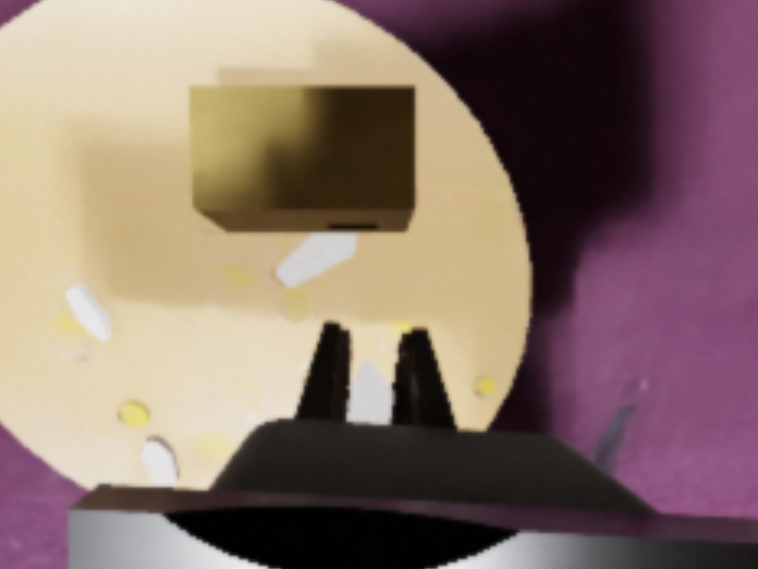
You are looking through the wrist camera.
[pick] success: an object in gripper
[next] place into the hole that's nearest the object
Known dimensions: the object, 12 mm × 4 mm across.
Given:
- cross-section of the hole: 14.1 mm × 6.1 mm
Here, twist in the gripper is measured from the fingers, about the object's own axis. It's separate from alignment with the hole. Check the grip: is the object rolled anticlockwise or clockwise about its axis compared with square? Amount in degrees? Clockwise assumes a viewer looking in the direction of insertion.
Can't tell exactly from this view: somewhere between 11° clockwise and 22° anticlockwise. A closer look or another angle would help.
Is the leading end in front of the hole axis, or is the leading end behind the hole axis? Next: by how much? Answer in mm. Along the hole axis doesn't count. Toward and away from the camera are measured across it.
Hard to tell from this view: probably between 17 mm in front and 1 mm behind. A closer look or another angle would help.
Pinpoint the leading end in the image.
(367, 360)
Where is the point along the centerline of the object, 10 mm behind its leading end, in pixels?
(369, 399)
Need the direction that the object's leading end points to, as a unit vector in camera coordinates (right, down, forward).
[-0.04, -1.00, -0.09]
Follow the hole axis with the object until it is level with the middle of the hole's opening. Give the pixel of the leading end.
(365, 214)
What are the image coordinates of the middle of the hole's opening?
(353, 226)
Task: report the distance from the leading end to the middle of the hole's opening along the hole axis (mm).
36
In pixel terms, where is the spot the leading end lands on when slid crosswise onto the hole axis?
(355, 357)
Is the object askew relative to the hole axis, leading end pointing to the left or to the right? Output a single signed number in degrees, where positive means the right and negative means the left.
-2
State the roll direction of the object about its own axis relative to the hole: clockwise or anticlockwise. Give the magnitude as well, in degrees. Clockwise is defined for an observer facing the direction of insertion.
Unclear from this view: somewhere between 23° clockwise and 10° anticlockwise. I'd look again from closer, or from another side.
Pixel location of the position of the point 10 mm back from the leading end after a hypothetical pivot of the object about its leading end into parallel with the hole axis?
(368, 399)
